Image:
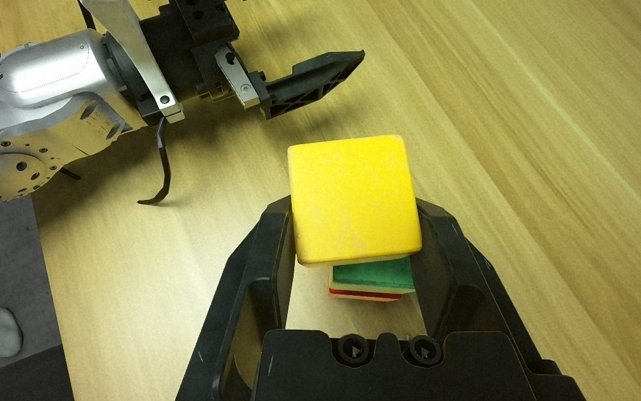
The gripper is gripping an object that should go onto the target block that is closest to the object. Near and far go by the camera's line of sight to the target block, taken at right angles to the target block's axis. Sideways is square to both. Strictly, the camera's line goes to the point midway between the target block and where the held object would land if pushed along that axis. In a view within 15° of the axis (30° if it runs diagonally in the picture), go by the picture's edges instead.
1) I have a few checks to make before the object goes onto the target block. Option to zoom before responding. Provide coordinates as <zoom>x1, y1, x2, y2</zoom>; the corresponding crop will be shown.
<zoom>160, 70, 440, 350</zoom>
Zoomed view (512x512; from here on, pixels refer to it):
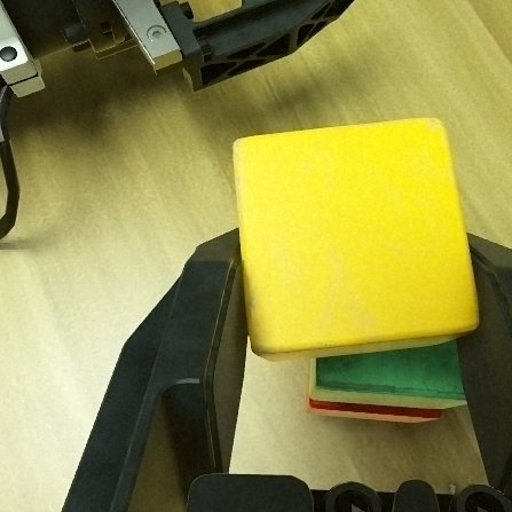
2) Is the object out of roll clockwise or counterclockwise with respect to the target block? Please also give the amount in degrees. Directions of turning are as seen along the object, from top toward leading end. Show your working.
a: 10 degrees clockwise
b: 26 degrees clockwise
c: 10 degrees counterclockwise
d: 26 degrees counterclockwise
Across its leading end, its midline runs from (259, 279) to (424, 261)
Matched to the target block, that would run from (259, 265) to (425, 275)
So it's rolled about 10° counterclockwise
So: c
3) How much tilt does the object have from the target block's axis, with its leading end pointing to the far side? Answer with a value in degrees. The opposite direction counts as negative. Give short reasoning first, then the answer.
If it were straight, the object would be seen about 17° from end-on
It's seen about 11° from end-on
Its top leans 17 - 11 = 6° to the near side, so its leading end points to the far side
So: 6
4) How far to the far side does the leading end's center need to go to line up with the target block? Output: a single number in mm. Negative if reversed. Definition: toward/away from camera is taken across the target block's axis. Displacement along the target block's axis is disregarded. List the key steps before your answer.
Leading end at (342, 270), target block at (401, 309)
Gap along the axis ≈ 2.8 mm
Pushed straight on, it lands at (341, 273)
Its miss has a component of 1.5 px to the far side
Scale that way ≈ 3.93 px/mm
Offset = 1.5 / 3.93 = 0.4 mm
So: -0.4
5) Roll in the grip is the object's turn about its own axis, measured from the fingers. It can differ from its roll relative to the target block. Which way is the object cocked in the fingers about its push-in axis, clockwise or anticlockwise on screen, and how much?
anticlockwise, 8°
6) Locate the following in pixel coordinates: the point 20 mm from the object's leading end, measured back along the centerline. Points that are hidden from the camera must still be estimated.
(346, 253)
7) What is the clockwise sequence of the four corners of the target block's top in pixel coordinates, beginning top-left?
(323, 226), (482, 236), (488, 401), (314, 389)
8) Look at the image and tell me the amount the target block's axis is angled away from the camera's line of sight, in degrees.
16
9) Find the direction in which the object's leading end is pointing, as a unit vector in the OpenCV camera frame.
[0.04, 0.24, 0.97]
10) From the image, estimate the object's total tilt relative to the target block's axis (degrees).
6
